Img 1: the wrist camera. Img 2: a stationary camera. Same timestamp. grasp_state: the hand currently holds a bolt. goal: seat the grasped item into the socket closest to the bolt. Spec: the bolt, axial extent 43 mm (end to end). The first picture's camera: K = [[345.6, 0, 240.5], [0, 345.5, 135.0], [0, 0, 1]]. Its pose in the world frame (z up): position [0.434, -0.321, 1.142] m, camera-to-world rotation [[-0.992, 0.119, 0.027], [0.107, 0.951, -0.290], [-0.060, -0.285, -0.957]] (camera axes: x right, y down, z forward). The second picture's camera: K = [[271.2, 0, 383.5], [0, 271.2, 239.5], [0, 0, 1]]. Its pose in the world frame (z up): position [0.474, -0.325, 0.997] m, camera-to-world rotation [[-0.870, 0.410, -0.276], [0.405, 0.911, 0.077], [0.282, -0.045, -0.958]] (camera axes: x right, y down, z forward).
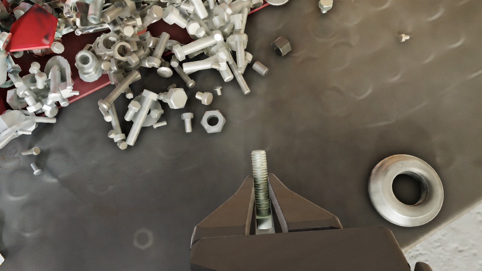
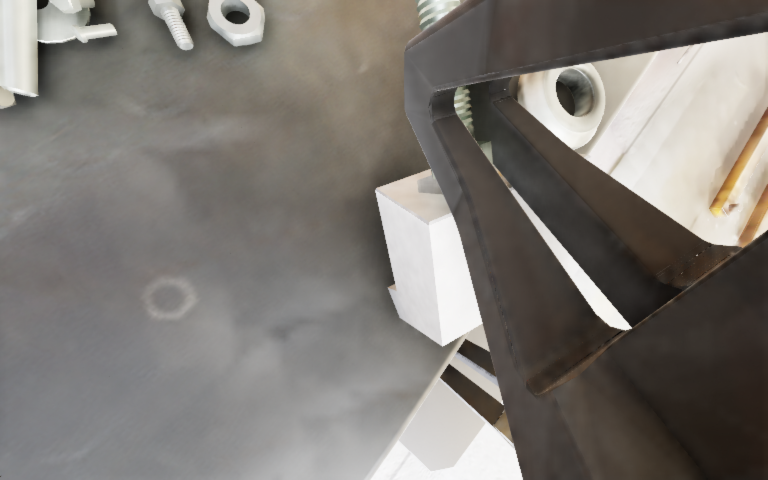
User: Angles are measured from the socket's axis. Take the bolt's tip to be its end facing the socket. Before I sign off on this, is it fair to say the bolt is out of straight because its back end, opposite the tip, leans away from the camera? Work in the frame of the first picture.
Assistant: Yes
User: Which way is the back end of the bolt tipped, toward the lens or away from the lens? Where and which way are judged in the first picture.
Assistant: Away from the lens
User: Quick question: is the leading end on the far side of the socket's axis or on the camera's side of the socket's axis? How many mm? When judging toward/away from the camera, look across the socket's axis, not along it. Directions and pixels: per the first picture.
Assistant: camera's side, 3.6 mm
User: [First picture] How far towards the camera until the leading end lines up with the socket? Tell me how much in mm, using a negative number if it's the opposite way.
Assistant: -3.6
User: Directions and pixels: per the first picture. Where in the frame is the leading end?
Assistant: [264, 225]
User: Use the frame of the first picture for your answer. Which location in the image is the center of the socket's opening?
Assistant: [261, 226]
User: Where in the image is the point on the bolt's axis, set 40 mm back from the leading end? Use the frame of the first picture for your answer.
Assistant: [258, 156]
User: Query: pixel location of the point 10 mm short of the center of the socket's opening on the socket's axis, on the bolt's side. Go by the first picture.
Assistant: [260, 211]
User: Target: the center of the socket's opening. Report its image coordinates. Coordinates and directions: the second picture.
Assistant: [445, 181]
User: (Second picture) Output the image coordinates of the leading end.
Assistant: [460, 172]
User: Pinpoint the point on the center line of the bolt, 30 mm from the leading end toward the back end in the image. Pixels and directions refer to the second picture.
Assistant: [441, 28]
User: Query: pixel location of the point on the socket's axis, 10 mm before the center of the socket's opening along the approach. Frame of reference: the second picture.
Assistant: [443, 143]
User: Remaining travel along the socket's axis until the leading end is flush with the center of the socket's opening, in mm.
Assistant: 2.8 mm
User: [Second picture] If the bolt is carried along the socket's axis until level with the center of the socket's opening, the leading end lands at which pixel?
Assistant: [460, 182]
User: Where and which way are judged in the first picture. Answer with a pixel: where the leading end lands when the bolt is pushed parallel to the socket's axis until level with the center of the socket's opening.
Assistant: [265, 229]
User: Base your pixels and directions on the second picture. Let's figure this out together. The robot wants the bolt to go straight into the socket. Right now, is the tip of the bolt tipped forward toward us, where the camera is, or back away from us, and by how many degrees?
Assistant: Forward toward us, 6 degrees.
